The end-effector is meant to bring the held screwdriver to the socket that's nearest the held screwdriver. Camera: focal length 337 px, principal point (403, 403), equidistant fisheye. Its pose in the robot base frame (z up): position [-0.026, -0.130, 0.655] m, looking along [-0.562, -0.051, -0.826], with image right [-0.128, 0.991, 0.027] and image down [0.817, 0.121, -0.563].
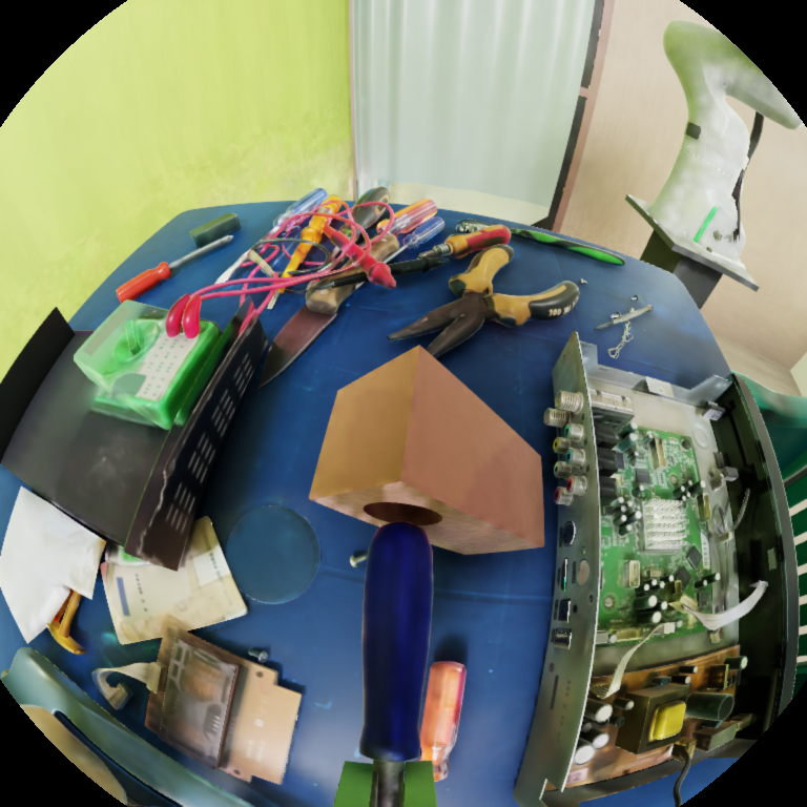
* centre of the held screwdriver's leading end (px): (401, 525)
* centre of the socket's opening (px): (402, 515)
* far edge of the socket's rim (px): (401, 524)
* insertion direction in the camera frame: [0.13, -0.82, 0.56]
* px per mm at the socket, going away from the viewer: 0.9
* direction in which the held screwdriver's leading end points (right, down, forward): [0.04, -0.74, 0.68]
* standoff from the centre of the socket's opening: 2.4 mm
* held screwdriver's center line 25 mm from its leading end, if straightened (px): (390, 605)
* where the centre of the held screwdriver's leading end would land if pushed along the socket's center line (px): (402, 517)
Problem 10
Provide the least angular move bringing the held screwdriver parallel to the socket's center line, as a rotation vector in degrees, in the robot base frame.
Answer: [0, 8, -5]
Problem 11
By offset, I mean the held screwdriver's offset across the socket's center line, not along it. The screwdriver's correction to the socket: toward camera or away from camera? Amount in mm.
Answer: Toward camera, 2.8 mm.
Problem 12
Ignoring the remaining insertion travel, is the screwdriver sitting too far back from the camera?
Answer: Yes.
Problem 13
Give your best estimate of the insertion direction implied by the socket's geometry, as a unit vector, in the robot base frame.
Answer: [-1.00, 0.00, 0.00]
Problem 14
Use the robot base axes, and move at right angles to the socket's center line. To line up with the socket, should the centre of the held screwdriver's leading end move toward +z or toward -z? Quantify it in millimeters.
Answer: 2.8 mm +z
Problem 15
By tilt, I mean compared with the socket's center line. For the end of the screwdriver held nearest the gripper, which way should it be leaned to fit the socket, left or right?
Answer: left
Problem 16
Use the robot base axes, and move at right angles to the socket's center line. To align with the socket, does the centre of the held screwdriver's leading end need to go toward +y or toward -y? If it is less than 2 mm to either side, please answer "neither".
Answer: neither
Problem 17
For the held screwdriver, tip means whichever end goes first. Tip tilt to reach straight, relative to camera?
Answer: 8.3° toward the camera.
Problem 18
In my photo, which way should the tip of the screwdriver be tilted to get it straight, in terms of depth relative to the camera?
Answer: Toward the camera
